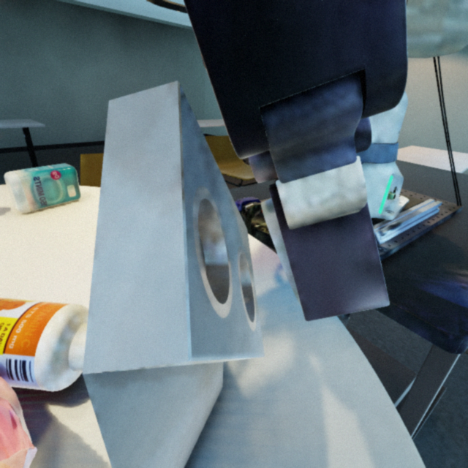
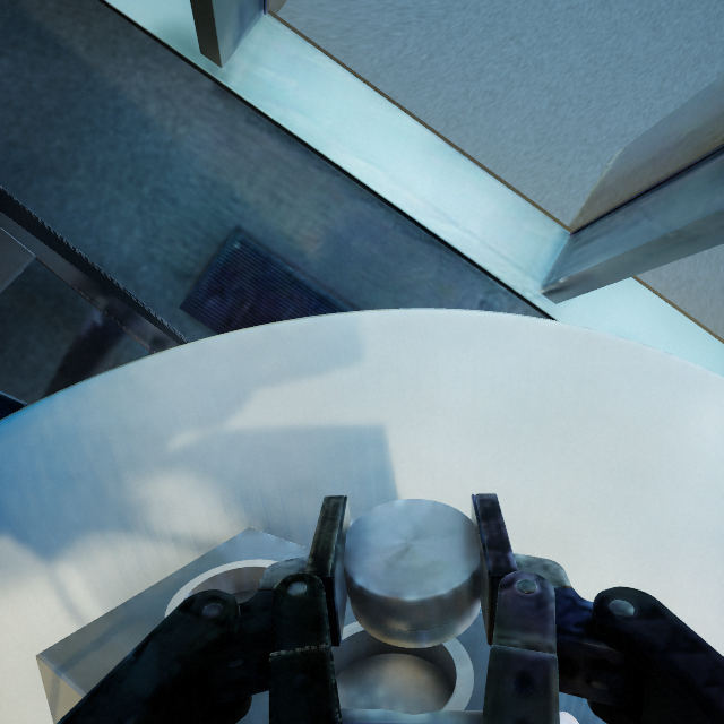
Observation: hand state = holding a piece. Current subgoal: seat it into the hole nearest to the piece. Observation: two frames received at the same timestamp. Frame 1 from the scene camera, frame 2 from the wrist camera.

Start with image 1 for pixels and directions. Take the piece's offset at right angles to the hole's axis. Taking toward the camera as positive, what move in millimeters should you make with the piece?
-9.4 mm
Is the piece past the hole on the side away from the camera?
No
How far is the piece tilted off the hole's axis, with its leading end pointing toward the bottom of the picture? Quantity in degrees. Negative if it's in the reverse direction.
+11
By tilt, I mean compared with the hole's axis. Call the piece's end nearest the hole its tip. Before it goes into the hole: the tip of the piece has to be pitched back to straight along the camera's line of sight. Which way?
Toward the lens
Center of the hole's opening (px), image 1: (215, 250)
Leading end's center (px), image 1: (282, 254)
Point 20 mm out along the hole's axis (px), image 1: (267, 241)
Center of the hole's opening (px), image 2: (386, 673)
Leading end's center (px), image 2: (415, 590)
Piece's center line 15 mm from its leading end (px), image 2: (411, 550)
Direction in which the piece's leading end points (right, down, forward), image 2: [0.11, 0.90, 0.41]
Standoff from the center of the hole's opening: 24.8 mm
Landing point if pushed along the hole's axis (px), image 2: (421, 663)
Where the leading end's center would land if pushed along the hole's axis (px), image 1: (212, 266)
